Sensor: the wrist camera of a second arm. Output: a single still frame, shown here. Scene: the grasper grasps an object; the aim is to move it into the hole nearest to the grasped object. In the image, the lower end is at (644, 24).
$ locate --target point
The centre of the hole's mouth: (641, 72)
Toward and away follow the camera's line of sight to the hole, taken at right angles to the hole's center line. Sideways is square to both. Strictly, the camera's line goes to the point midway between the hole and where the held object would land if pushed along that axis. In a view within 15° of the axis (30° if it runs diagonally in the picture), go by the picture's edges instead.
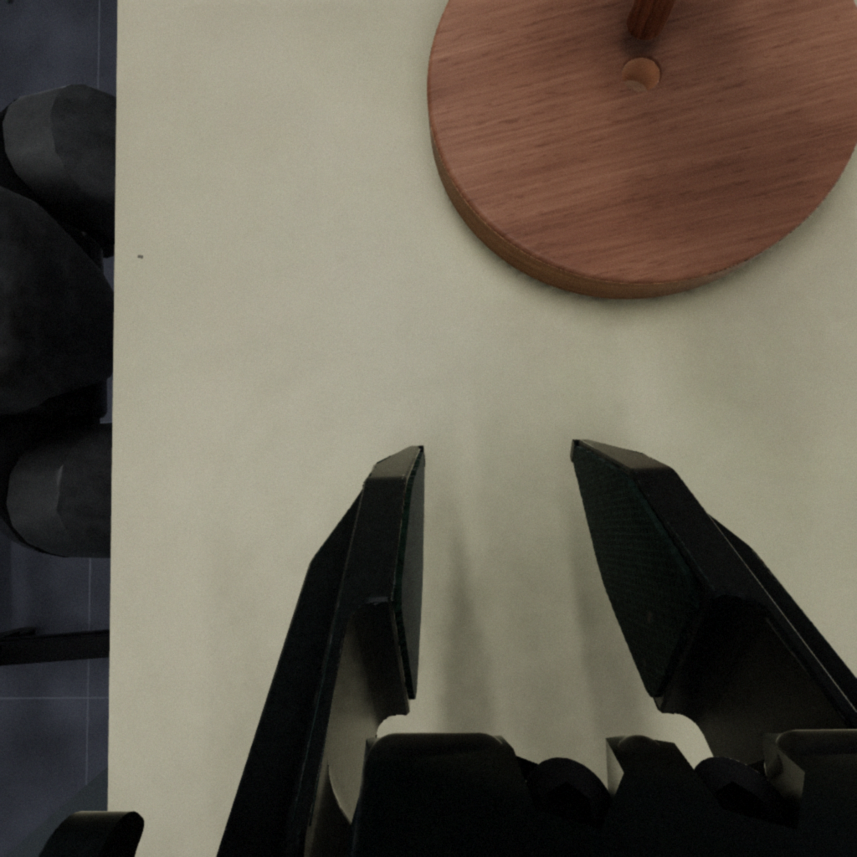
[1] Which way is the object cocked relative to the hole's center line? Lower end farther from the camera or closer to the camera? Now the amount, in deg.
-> Closer, 1.2°

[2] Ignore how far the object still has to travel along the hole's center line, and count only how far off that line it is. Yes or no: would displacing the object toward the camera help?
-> Yes
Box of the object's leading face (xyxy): [625, 7, 664, 41]
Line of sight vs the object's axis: 49.4°
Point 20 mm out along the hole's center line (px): (669, 12)
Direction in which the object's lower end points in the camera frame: [0.07, 0.10, 0.99]
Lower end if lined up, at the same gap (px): (652, 49)
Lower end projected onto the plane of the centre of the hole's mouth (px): (634, 48)
